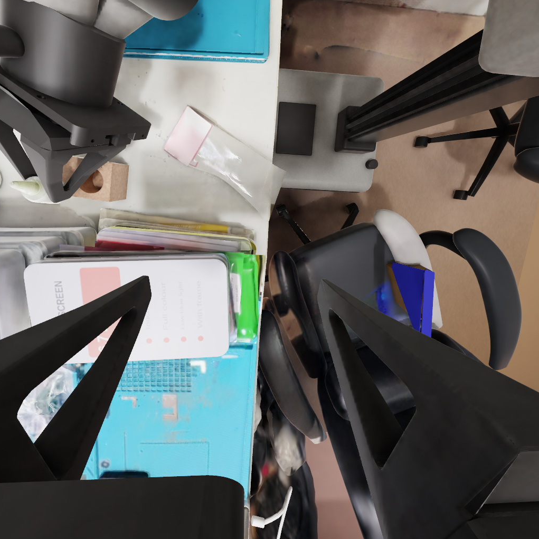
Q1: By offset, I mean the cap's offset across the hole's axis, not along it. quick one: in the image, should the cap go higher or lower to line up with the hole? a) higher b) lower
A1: a
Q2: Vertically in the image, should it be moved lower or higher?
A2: Higher
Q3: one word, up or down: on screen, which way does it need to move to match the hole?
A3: up
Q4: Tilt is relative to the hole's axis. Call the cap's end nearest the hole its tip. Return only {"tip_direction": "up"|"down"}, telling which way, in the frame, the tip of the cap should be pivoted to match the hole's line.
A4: {"tip_direction": "up"}
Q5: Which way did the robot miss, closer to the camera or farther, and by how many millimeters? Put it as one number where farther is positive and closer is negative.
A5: +14.3 mm
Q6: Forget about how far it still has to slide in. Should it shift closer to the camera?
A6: Yes
